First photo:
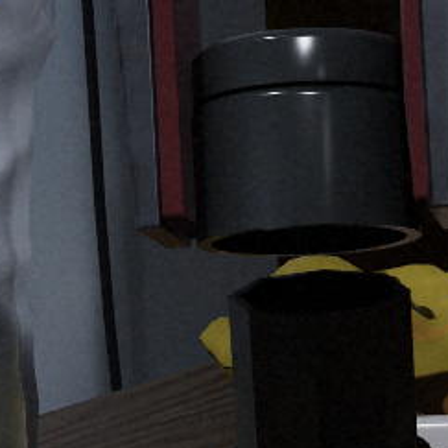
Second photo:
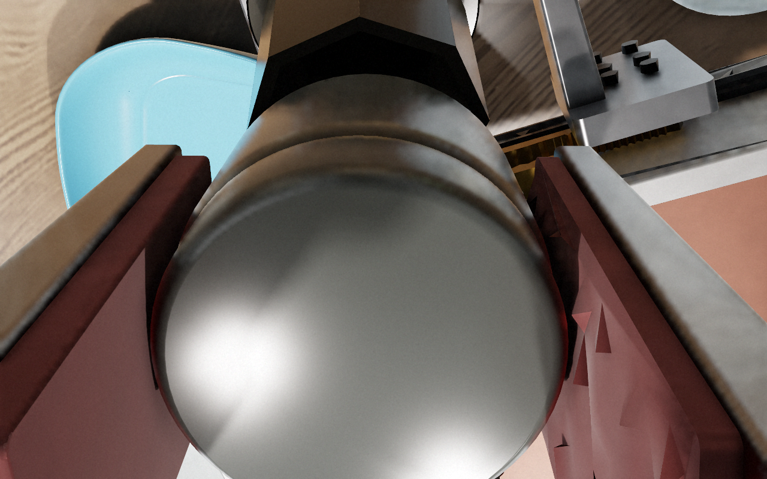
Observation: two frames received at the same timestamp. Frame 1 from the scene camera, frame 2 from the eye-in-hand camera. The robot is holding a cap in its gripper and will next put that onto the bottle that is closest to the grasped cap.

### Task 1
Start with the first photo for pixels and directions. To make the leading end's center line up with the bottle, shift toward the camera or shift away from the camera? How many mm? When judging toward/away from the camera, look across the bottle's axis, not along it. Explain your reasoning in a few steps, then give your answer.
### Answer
The first photo: leading end at (309, 240), bottle at (318, 292)
The second photo: leading end at (368, 225), bottle at (367, 127)
Let g be the gap along the axis, d the offset away from the first photo's camera, and s the offset to the right in the first photo
s ≈ -0.9 mm
In the first photo it looks 7.2 mm out along the axis: 0.97 g + 0.26 d = 7.2
In the second photo it looks 10.0 mm out along the axis: 0.6 g - 0.79 d - 0.09 s = 10.0
Solving: g = 9.0 mm, d = -5.7 mm
So: away, 5.7 mm
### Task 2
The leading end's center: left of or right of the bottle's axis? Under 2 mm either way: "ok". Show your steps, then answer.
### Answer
Leading end at (309, 240), bottle at (318, 292)
Gap along the axis ≈ 8.9 mm
Pushed straight on, it lands at (312, 303)
Its miss has a component of 6.6 px left
Scale that way ≈ 7.11 px/mm
Offset = 6.6 / 7.11 = 0.9 mm
So: ok
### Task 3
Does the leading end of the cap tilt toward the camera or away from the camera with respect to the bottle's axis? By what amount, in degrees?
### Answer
toward, 22 degrees
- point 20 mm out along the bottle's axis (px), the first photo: (311, 153)
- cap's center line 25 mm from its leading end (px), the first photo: (300, 62)
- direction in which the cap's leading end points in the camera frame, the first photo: [0.05, 1.00, -0.07]
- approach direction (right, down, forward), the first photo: [0.05, 0.95, 0.31]
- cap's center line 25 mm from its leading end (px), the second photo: (359, 356)
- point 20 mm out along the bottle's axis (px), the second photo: (372, 265)
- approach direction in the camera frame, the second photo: [-0.04, -0.71, 0.70]
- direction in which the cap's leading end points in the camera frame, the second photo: [0.01, -0.40, 0.92]
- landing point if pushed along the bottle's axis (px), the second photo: (366, 169)
